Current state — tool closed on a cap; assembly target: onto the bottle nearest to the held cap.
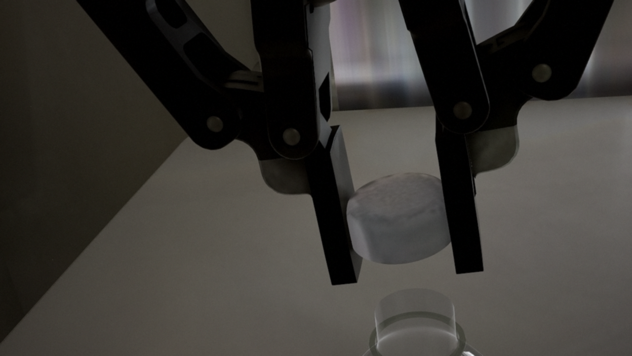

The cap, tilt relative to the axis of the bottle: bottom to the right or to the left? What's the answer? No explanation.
Right
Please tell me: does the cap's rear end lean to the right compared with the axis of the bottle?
No
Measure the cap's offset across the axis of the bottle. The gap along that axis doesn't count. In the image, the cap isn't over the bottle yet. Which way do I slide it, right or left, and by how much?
Right, 0.8 mm
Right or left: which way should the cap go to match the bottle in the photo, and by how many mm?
Right, 0.8 mm
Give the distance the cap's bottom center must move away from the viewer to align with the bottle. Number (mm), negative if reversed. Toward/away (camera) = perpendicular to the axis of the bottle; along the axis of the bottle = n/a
2.5
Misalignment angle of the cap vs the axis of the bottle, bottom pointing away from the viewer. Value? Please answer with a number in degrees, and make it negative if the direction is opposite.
3
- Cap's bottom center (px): (404, 233)
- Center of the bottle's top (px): (414, 310)
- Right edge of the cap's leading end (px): (457, 225)
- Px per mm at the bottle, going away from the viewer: 2.1
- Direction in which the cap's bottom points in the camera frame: [0.22, 0.87, 0.45]
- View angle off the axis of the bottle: 55°
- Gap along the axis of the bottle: 26.2 mm
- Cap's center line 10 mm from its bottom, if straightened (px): (401, 200)
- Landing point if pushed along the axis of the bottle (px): (411, 315)
